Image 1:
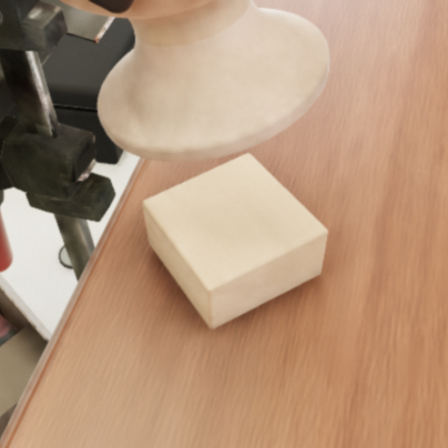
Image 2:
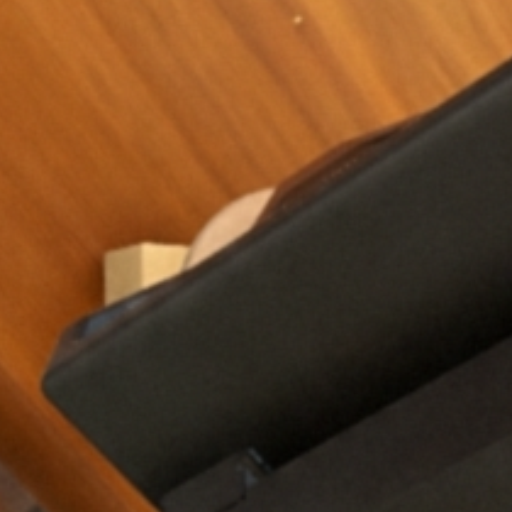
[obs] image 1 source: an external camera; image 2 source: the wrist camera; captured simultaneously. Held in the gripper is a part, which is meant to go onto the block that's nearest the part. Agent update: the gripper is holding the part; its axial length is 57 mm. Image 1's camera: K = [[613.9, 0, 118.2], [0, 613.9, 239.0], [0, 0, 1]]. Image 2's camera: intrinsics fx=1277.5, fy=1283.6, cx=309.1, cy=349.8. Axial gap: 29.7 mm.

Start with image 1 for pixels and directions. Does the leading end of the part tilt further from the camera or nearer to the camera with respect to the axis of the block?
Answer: Nearer
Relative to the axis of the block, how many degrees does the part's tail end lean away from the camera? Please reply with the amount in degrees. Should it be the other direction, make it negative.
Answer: 3
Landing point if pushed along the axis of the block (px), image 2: [187, 326]
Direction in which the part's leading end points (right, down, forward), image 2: [-0.50, -0.07, 0.86]
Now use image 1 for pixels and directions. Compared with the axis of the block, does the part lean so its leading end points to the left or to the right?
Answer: Right
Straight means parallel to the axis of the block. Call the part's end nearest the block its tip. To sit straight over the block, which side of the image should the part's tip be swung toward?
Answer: Left
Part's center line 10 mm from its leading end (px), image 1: [197, 40]
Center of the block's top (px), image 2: [210, 322]
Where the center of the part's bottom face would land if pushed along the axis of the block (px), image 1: [214, 201]
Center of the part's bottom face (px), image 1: [210, 89]
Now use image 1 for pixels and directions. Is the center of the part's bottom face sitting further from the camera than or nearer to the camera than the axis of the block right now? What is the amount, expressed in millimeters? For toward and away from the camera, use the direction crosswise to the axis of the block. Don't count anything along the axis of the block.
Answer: 4.0 mm further
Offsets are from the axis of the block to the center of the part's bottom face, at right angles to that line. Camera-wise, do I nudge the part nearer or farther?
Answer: nearer
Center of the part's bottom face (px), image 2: [282, 311]
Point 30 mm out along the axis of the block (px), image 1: [230, 100]
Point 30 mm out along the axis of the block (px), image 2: [308, 307]
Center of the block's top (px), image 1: [230, 214]
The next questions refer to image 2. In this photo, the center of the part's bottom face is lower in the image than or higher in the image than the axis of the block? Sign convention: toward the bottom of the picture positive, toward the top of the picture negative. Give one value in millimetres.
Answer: 0.0
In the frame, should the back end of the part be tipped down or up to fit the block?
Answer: up
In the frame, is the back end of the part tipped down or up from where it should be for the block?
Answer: down
